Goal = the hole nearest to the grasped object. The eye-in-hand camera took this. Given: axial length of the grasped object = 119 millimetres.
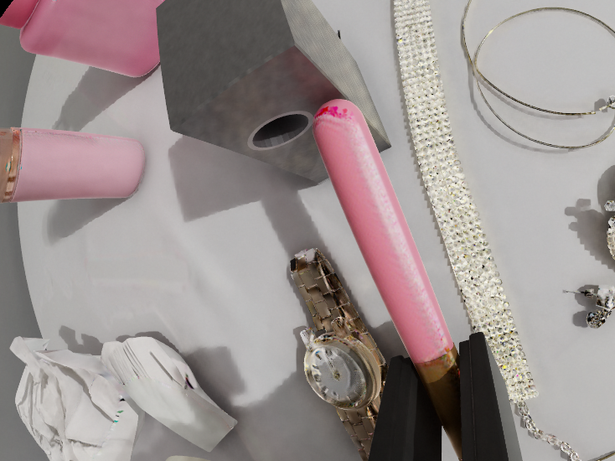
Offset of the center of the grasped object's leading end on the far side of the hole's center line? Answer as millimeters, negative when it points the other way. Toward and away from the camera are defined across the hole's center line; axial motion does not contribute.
-6.7
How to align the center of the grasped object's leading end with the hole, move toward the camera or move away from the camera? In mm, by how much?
away, 6.7 mm
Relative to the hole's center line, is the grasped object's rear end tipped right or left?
right
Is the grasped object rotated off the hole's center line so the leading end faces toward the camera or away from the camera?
toward
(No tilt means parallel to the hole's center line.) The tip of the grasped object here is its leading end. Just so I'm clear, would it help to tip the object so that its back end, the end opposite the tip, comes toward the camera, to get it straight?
Yes
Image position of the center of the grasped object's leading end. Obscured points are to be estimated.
(328, 102)
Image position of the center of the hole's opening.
(280, 131)
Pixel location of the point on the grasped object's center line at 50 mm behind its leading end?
(405, 283)
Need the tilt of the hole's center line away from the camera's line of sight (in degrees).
61.8°
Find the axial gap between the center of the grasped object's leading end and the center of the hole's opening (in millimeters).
0.9 mm
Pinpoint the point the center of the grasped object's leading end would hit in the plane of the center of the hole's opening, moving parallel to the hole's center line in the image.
(327, 99)
